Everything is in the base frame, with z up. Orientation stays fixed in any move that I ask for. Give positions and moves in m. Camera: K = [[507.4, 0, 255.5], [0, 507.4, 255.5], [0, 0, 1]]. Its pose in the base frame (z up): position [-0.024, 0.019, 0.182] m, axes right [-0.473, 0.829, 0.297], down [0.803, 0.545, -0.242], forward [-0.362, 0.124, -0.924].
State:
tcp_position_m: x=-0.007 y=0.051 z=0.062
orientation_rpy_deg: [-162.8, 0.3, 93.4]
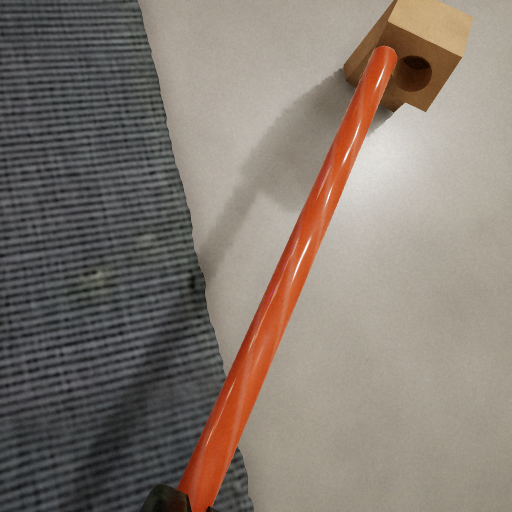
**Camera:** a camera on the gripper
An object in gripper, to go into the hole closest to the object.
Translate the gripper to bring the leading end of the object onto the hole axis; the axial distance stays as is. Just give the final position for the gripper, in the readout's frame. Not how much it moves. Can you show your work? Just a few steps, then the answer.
Now at x=-0.007 y=0.051 z=0.062
Move by x=0.001 y=0.012 z=-0.002
x: -0.007 + 0.001 = -0.006
y: 0.051 + 0.012 = 0.063
z: 0.062 - 0.002 = 0.060
Final answer: x=-0.006 y=0.063 z=0.060
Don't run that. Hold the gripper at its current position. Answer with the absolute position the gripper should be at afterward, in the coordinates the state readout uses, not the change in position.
x=-0.007 y=0.051 z=0.062
